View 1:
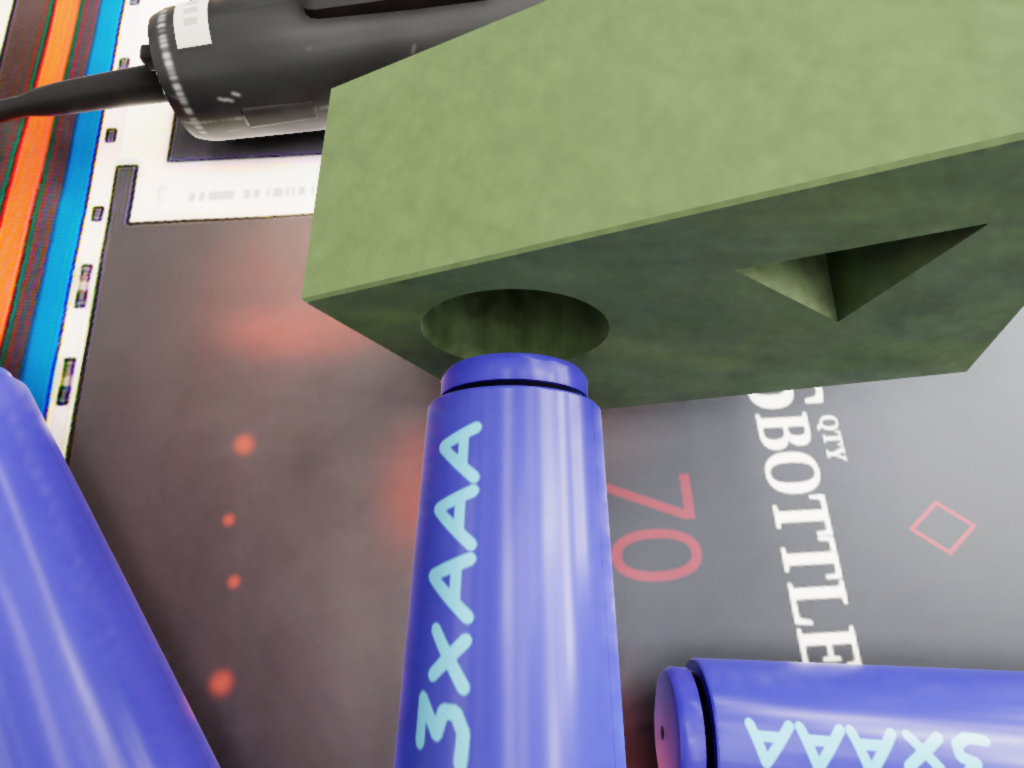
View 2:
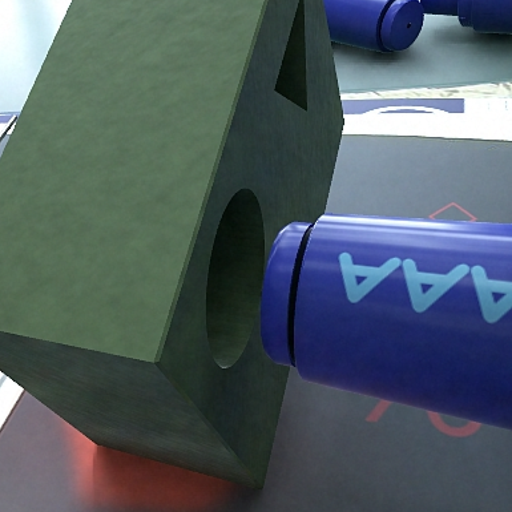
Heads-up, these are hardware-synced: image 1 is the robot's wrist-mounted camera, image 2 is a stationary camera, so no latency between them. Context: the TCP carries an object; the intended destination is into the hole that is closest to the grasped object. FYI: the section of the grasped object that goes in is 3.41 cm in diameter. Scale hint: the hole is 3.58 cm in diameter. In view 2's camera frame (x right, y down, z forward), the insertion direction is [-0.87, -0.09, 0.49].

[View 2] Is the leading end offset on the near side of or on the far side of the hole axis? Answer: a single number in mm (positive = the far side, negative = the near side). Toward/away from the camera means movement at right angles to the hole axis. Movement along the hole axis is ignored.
1.3

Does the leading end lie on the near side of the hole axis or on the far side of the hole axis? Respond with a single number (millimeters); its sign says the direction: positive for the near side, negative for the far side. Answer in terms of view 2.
-1.3

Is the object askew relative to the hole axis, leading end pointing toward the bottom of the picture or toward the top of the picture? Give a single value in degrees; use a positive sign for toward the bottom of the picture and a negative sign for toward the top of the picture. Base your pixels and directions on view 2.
0
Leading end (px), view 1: (514, 371)
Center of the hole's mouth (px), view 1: (515, 332)
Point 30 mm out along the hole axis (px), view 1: (513, 489)
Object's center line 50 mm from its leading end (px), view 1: (511, 658)
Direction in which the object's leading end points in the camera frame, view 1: [0.01, -0.95, 0.31]
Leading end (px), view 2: (274, 290)
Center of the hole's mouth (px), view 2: (238, 278)
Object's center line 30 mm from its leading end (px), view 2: (443, 315)
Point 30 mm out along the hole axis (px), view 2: (399, 300)
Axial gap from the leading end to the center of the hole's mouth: 7.2 mm
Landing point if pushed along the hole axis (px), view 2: (239, 285)
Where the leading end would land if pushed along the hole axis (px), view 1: (515, 337)

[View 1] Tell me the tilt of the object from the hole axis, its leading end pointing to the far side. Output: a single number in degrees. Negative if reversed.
0

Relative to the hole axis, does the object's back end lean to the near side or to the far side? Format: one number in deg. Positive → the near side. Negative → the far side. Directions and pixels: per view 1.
0
